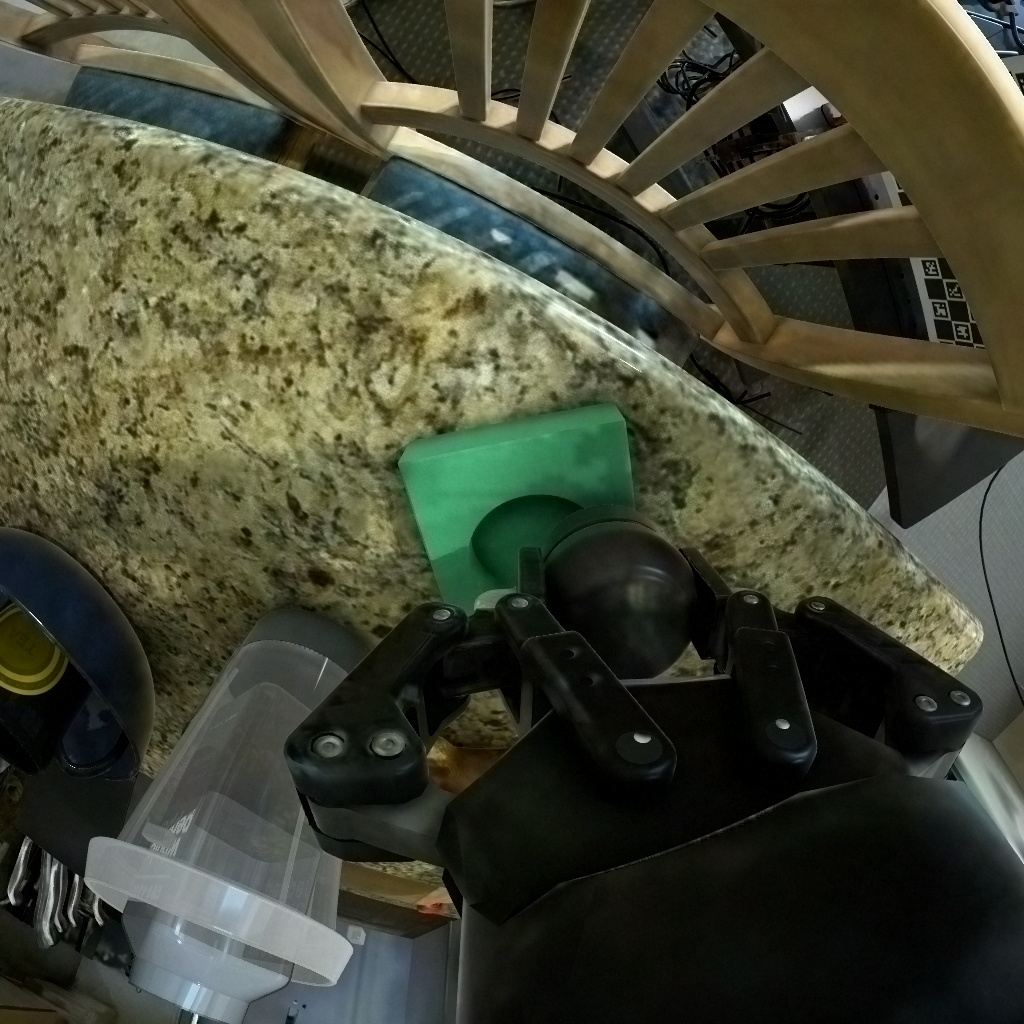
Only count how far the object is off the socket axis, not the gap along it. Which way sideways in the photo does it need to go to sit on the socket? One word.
left
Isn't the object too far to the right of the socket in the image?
Yes
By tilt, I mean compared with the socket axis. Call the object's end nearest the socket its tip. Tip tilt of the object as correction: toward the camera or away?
As correction, the tip should be tilted 5° toward the camera.
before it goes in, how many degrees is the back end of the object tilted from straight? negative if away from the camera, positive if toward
+5°
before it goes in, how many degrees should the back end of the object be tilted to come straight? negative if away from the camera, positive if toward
-5°
